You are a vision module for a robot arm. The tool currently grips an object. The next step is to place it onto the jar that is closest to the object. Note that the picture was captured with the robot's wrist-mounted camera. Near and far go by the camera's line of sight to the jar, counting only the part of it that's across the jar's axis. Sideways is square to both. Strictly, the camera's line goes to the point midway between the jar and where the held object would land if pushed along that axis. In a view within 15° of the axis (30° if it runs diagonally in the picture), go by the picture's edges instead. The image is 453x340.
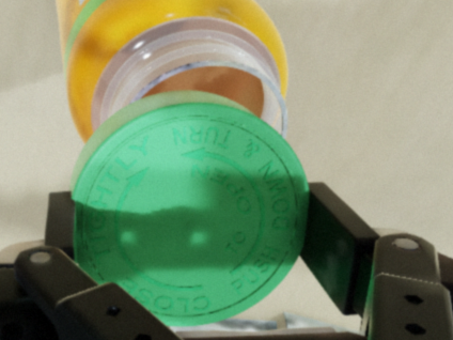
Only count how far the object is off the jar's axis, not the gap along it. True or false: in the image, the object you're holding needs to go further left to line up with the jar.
False
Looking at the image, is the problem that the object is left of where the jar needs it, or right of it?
It's left of it.
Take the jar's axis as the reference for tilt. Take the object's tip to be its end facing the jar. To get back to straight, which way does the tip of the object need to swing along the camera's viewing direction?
Toward the camera
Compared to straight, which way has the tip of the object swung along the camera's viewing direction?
Away from the camera
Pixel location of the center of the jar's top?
(200, 142)
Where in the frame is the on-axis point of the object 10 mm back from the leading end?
(184, 212)
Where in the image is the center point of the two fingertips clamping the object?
(180, 207)
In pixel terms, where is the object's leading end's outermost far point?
(215, 288)
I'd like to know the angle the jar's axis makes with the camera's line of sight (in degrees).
38
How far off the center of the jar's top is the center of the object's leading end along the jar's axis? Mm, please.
25.4 mm
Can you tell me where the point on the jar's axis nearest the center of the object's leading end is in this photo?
(220, 188)
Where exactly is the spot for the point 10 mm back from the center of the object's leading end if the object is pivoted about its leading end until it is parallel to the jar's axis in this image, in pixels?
(185, 221)
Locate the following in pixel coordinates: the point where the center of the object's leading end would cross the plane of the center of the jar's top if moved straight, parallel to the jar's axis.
(163, 153)
